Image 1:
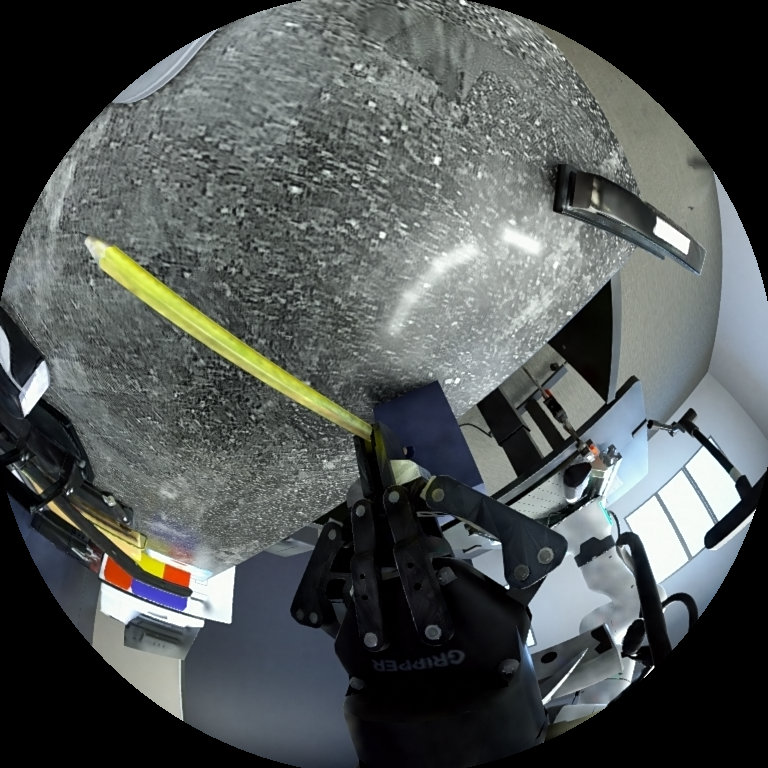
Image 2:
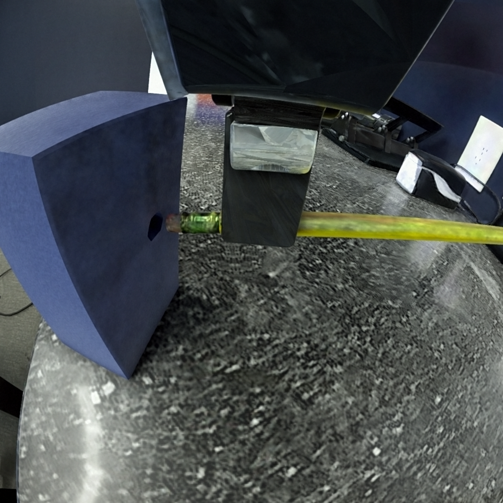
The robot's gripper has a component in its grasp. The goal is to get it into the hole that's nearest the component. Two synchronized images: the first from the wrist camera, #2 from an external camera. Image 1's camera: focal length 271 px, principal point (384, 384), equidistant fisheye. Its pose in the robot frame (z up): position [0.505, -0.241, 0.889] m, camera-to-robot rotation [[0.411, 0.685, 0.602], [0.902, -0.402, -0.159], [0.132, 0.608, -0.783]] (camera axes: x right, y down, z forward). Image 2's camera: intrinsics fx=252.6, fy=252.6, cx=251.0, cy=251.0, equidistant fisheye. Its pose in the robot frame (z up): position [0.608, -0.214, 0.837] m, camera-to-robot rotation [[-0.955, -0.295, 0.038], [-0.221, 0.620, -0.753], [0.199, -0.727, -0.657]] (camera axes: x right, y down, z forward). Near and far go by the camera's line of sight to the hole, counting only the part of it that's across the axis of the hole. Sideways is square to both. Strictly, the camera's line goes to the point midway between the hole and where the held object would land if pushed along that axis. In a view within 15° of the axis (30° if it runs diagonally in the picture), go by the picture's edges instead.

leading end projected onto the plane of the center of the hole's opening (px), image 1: (405, 455)
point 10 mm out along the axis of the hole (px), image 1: (401, 444)
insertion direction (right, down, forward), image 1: [0.41, 0.68, 0.60]
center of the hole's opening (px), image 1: (407, 452)

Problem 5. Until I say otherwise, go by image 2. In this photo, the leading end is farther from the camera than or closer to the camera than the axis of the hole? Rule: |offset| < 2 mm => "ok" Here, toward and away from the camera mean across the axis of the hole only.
ok

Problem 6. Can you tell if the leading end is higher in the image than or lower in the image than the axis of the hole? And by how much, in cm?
0.24 cm higher

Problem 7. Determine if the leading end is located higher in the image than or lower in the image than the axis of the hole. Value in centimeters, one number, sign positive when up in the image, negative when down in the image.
0.24

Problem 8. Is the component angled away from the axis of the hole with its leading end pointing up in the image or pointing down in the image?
down

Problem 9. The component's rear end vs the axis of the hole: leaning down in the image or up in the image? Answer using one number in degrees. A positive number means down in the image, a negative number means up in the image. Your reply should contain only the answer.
-16.2
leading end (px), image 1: (403, 452)
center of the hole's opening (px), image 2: (155, 226)
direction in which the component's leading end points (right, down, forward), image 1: [0.52, 0.45, 0.72]
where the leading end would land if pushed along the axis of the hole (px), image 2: (157, 219)
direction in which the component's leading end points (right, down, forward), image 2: [-1.00, -0.02, 0.05]
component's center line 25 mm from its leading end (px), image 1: (382, 440)

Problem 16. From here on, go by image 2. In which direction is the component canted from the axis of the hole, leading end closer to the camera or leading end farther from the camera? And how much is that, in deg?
0.9 deg farther
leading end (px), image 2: (168, 223)
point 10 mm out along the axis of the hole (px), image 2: (181, 235)
